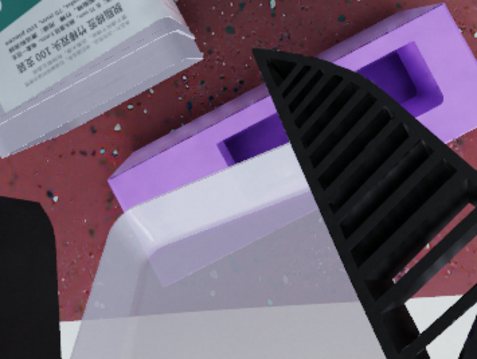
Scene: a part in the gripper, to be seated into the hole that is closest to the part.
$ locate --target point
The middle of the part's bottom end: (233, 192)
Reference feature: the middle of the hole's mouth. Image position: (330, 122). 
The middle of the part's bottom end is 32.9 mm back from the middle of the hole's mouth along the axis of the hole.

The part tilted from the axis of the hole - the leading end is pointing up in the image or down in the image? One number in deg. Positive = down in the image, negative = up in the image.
-26

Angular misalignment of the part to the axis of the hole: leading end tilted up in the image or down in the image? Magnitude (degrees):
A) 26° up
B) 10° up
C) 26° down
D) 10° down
A

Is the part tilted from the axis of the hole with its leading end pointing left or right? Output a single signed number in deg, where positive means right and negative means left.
1

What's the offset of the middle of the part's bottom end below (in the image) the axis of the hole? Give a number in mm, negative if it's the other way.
14.8

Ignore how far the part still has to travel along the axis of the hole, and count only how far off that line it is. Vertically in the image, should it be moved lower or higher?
Higher
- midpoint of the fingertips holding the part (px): (125, 101)
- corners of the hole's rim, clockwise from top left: (216, 144), (413, 40), (447, 101), (247, 204)
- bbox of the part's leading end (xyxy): [124, 127, 352, 247]
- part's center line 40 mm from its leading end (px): (228, 326)
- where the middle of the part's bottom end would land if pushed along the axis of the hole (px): (233, 165)
